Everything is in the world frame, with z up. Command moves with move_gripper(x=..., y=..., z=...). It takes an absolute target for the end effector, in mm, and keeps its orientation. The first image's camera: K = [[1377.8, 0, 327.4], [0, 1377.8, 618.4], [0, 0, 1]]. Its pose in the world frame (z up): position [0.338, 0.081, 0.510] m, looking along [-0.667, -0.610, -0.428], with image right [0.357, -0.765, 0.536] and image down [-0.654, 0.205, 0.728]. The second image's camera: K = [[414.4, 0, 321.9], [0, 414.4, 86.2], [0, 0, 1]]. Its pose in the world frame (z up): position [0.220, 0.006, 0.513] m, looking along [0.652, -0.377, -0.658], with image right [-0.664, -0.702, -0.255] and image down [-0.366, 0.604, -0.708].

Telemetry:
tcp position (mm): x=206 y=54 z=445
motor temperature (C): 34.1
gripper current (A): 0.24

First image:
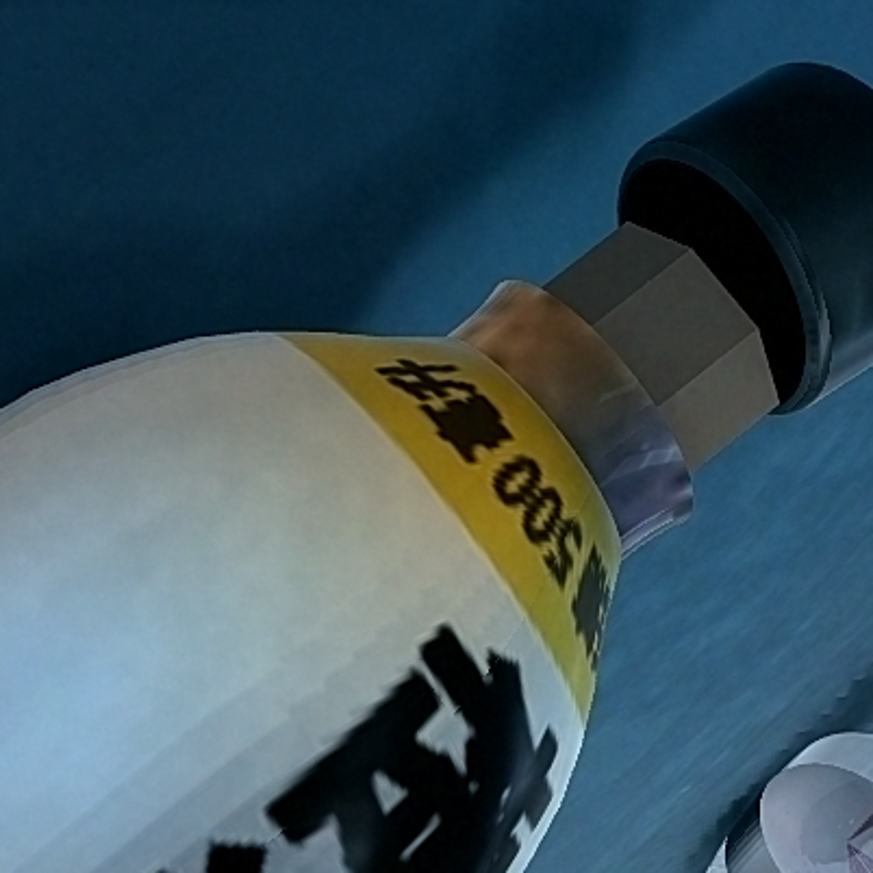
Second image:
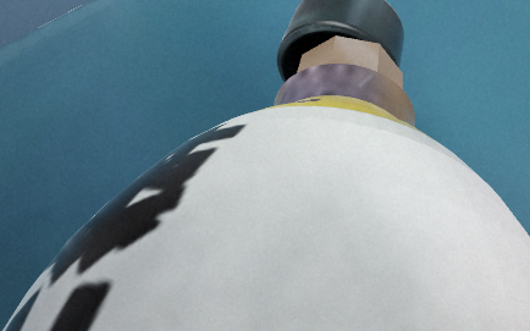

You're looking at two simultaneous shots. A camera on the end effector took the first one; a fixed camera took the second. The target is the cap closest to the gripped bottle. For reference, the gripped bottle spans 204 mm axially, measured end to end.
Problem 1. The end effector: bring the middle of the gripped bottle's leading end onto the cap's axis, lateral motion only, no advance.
move_gripper(x=209, y=56, z=445)
